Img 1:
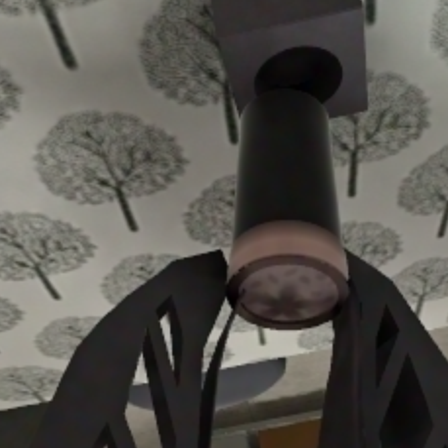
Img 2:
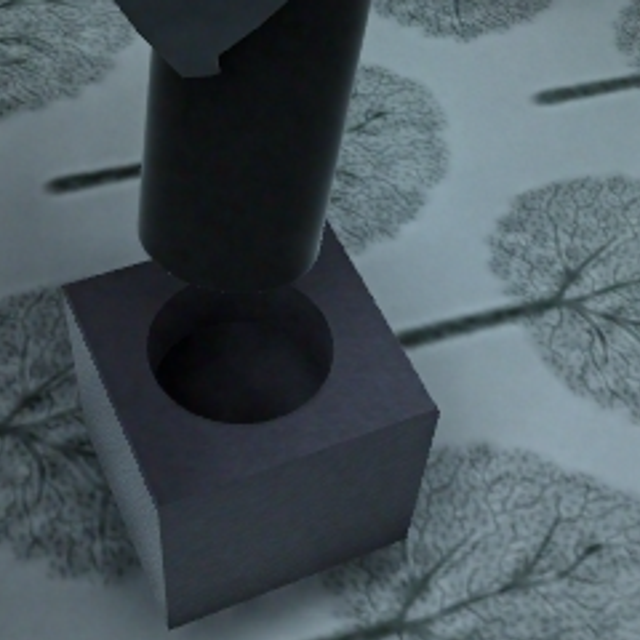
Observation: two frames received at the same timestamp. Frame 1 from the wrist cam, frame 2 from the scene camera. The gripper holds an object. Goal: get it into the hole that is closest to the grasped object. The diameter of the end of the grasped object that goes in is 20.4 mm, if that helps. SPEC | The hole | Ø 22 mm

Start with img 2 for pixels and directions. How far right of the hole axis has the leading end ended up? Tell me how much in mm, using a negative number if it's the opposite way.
-1.5
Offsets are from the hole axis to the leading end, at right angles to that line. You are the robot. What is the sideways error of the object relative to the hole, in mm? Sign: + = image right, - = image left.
-1.5 mm
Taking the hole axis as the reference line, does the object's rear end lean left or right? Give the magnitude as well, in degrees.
6 deg right
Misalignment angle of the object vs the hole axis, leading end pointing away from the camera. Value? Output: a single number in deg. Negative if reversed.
-11
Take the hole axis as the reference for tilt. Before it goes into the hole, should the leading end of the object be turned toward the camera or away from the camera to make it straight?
away
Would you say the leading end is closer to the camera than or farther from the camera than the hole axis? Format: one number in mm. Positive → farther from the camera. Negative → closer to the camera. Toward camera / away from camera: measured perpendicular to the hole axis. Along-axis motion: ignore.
+5.7
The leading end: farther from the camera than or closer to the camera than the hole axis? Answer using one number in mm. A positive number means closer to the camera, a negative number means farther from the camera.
-5.7
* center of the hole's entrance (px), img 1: (298,81)
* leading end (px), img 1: (284,125)
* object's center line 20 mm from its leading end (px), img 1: (285,187)
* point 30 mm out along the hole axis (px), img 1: (324,178)
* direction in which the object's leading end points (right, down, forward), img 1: [0.02, -0.63, 0.77]
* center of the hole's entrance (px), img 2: (241,345)
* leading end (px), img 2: (229,233)
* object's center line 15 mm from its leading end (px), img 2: (245,120)
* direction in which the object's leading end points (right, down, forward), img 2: [-0.20, 0.70, 0.69]
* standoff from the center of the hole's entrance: 13.6 mm
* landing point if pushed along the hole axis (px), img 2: (228,307)
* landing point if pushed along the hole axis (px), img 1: (274,84)
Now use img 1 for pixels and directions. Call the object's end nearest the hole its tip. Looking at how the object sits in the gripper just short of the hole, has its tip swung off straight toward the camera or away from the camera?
Its tip has swung 10° away from the camera.
